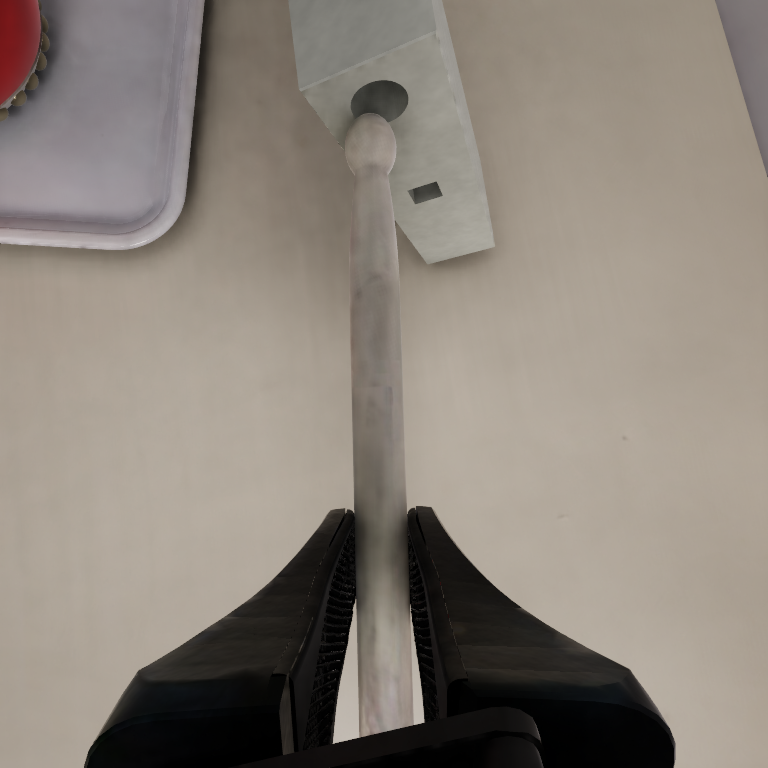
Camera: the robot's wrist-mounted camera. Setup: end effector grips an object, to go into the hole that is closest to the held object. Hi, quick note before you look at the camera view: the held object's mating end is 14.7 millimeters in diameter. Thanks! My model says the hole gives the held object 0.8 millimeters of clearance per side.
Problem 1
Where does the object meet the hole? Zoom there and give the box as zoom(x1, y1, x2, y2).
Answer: zoom(230, 0, 500, 270)
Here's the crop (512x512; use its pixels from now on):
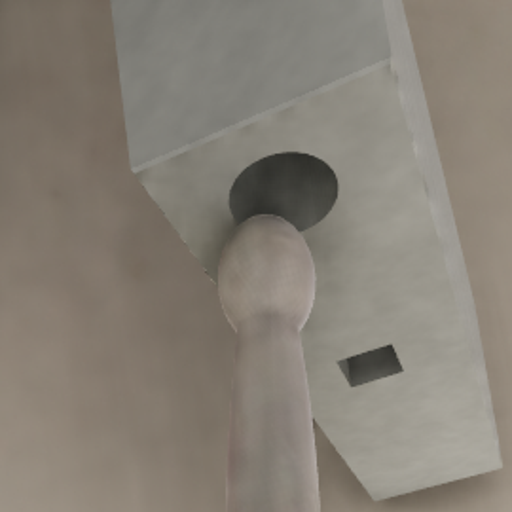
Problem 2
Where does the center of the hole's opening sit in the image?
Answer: [283, 197]
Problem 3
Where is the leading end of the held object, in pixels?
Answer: [265, 222]
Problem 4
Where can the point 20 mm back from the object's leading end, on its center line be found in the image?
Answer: [268, 348]
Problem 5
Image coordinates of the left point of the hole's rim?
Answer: [229, 207]
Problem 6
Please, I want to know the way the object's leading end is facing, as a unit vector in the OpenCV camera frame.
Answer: [-0.03, -1.00, 0.08]
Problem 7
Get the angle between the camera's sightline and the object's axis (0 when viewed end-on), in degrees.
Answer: 54
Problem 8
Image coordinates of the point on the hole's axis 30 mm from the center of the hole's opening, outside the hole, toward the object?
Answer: [311, 385]
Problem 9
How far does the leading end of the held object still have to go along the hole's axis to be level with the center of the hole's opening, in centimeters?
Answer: 0.05 cm
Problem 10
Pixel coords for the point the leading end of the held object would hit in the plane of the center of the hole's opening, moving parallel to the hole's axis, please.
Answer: [264, 219]
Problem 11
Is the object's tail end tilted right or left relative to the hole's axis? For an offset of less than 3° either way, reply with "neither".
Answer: left
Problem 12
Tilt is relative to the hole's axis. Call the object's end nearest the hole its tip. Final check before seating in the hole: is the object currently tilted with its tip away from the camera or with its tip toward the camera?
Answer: It is tilted with its tip 2° toward the camera.
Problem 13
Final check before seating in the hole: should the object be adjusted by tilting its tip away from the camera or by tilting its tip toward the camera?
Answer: It should be adjusted by tilting its tip 2° away from the camera.
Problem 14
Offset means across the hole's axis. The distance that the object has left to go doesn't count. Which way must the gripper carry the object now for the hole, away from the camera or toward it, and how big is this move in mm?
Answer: Toward the camera, 3.9 mm.
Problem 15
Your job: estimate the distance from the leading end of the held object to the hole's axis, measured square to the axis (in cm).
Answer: 0.51
